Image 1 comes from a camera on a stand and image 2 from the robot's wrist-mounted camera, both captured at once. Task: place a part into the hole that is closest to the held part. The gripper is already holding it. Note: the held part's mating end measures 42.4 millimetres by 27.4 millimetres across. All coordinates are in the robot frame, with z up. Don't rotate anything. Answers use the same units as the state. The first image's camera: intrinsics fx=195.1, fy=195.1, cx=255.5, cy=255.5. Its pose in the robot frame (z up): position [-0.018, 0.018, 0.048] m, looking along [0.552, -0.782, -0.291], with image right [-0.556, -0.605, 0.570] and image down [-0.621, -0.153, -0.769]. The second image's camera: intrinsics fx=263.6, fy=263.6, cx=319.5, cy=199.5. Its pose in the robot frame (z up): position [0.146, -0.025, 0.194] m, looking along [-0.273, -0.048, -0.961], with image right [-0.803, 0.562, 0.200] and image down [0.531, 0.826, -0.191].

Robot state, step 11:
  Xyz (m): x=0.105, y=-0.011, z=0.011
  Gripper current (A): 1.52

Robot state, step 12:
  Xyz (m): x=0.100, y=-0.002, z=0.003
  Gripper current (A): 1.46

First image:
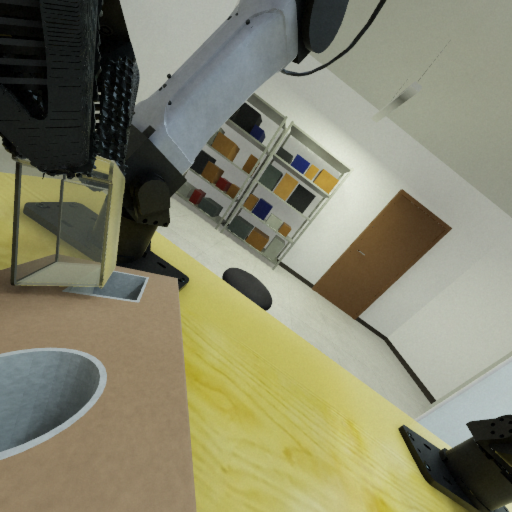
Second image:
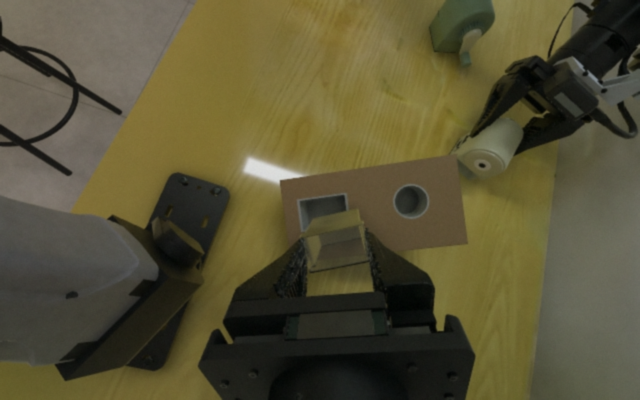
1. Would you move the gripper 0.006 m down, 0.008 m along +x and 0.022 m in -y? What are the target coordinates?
x=0.108, y=-0.024, z=-0.003

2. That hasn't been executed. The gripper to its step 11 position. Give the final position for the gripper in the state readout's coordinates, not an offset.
x=0.105, y=-0.011, z=0.011
